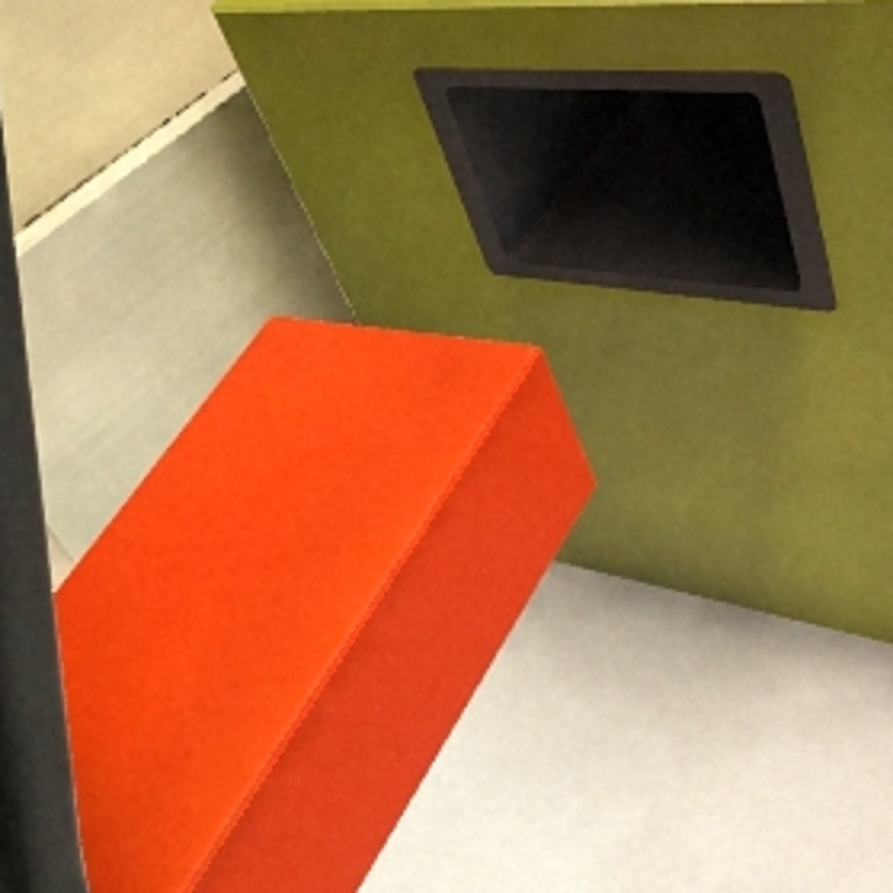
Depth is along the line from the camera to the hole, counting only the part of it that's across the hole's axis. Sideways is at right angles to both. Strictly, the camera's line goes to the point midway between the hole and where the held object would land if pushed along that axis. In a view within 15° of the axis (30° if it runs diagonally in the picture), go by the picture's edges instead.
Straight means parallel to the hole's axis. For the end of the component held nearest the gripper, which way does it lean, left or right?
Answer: right
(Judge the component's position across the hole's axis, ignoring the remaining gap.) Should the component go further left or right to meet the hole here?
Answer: right
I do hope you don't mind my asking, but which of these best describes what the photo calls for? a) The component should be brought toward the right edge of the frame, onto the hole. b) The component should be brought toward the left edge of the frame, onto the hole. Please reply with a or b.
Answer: a
